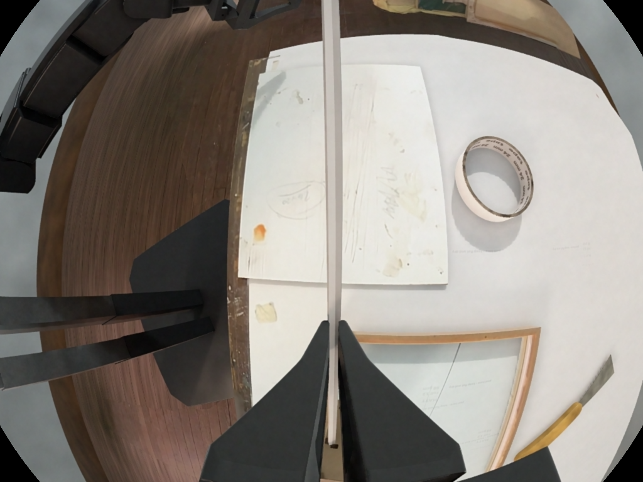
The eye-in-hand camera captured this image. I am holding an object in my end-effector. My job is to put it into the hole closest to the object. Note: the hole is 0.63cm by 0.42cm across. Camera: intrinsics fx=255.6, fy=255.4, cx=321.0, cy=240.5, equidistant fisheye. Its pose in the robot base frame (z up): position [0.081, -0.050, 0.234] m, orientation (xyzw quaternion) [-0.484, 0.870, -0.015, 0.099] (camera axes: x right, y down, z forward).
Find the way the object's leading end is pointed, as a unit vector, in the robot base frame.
[-0.71, 0.50, -0.50]
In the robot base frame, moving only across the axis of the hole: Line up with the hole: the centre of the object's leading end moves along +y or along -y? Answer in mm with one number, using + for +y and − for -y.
-1.0
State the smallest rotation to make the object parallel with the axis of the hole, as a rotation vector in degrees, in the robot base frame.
[-1, -1, 0]
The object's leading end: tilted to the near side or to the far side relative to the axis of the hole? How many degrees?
near side, 1°
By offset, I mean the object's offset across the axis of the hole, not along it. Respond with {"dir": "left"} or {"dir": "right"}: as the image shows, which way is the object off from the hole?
{"dir": "left"}
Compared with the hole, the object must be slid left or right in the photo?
Right
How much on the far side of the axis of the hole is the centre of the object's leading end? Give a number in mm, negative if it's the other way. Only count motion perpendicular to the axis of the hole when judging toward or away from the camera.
3.0
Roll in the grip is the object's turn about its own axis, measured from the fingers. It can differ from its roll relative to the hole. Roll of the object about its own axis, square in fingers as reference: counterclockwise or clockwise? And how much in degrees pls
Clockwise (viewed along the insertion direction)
Unclear from this view: probably between 21° clockwise and 21° counterclockwise. A closer look or another angle would help.
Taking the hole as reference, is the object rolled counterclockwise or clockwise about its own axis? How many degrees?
Hard to tell from this view: somewhere between 9° clockwise and 32° counterclockwise. A closer look or another angle would help.
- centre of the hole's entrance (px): (334, 446)
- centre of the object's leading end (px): (331, 442)
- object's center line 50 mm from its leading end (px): (332, 415)
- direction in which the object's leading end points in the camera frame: [0.02, 0.92, 0.39]
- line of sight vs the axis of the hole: 20°
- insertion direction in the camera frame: [0.02, 0.92, 0.40]
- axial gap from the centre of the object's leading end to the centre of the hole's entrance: 0.1 mm
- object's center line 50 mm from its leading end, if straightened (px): (332, 416)
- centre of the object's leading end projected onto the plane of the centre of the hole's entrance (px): (331, 442)
